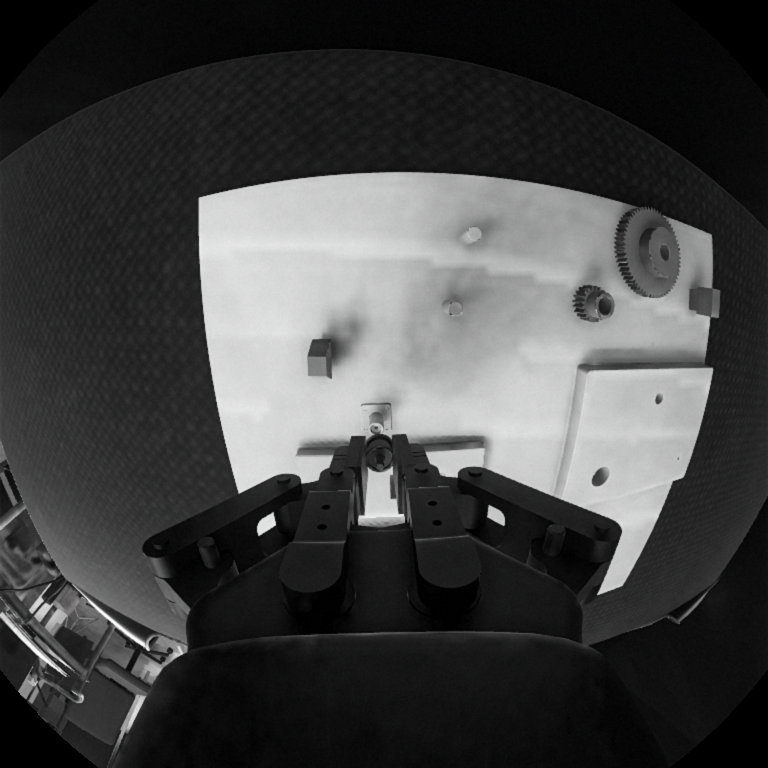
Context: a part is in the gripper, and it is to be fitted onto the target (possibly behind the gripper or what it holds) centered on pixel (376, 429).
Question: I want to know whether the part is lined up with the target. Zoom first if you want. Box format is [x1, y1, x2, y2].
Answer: [340, 390, 440, 490]
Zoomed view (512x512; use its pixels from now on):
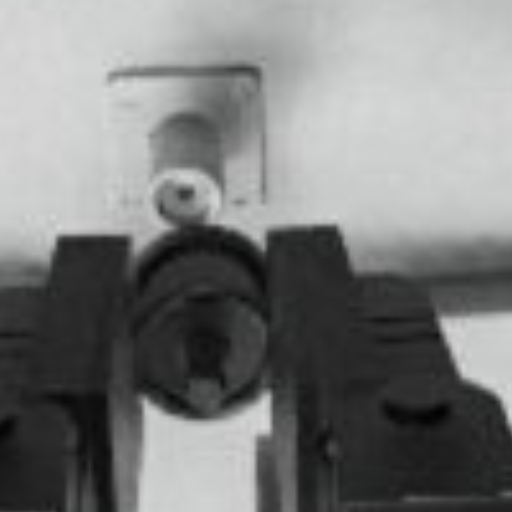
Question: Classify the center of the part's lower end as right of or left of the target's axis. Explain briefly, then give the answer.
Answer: Leading end at (201, 291), target at (185, 201)
Gap along the axis ≈ 17.0 mm
Pushed straight on, it lands at (200, 216)
Its miss has a component of 15.1 px right
Scale that way ≈ 9.39 px/mm
Offset = 15.1 / 9.39 = 1.6 mm
Answer: right
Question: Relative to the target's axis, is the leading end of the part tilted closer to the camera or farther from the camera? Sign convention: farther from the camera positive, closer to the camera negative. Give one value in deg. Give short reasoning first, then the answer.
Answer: If it were straight, the part would be seen about 28° from end-on
It's seen about 24° from end-on
Its back end leans 28 - 24 = 4° closer to the camera, so its leading end points farther from the camera
Answer: 4
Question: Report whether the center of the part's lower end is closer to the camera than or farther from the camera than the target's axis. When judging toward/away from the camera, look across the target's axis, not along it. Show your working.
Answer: Leading end at (201, 291), target at (185, 201)
Gap along the axis ≈ 17.0 mm
Pushed straight on, it lands at (200, 216)
Its miss has a component of 15.5 px farther from the camera
Scale that way ≈ 8.46 px/mm
Offset = 15.5 / 8.46 = 1.8 mm
Answer: farther
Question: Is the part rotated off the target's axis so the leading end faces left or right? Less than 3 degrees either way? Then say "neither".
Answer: neither
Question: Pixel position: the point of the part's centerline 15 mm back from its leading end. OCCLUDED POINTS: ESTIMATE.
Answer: (203, 358)
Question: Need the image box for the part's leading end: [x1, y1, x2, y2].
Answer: [126, 222, 276, 357]
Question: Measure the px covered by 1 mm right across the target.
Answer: 9.4
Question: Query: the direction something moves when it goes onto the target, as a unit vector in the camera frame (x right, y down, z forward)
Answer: [-0.02, -0.30, 0.96]
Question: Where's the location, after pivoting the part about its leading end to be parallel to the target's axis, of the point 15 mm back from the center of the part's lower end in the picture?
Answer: (202, 369)
